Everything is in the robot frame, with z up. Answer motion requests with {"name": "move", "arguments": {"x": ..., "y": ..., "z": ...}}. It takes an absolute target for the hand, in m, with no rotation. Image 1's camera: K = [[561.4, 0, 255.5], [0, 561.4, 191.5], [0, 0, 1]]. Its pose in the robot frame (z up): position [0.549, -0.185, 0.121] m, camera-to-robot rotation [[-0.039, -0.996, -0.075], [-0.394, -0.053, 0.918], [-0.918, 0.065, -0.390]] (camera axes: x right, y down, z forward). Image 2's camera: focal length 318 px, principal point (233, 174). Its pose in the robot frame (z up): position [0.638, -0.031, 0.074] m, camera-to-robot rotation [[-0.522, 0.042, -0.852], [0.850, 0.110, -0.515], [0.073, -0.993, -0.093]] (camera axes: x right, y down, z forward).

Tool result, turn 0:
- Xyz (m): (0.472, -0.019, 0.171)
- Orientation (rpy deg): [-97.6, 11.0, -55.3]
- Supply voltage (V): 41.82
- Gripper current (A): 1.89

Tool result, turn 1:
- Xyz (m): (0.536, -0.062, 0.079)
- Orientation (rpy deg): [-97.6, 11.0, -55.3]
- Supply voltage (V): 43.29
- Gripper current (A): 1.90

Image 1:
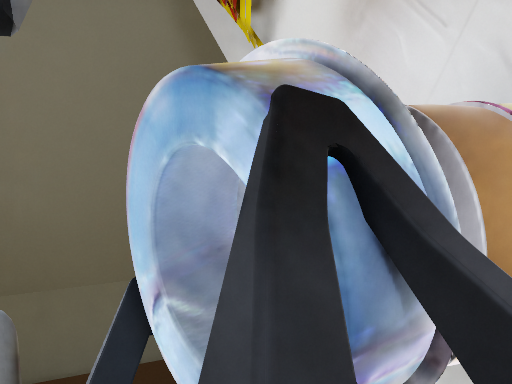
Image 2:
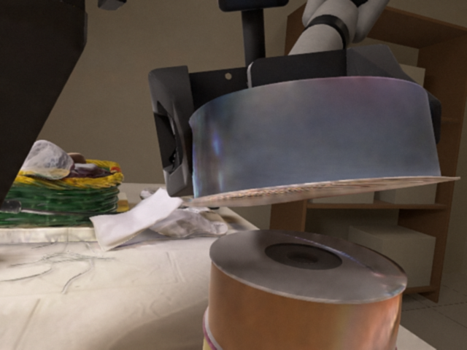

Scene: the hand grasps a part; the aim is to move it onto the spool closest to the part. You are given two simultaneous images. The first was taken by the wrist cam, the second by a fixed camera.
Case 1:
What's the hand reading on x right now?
0.536
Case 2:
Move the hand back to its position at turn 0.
{"name": "move", "arguments": {"x": 0.472, "y": -0.019, "z": 0.171}}
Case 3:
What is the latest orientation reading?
[-97.6, 11.0, -55.3]
